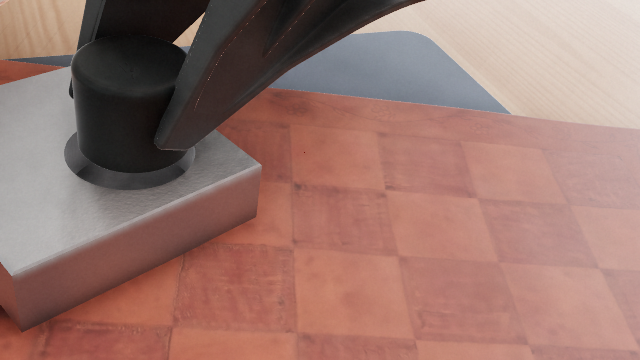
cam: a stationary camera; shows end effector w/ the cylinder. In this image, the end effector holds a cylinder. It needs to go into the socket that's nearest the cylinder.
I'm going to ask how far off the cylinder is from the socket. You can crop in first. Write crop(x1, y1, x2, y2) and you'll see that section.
crop(0, 0, 240, 240)
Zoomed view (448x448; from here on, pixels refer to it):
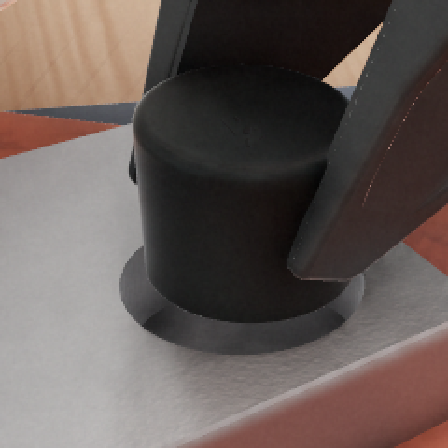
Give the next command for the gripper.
It's lined up and straight, so push it straight in.
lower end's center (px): (252, 262)
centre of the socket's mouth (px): (244, 280)
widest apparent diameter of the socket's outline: 244 px
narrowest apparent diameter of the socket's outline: 139 px
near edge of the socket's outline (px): (246, 355)
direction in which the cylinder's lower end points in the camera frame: [-0.14, 0.78, 0.61]
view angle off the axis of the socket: 54.0°
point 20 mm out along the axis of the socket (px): (240, 157)
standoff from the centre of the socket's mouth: 2.0 mm
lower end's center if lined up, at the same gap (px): (244, 269)
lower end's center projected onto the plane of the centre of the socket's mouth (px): (253, 274)
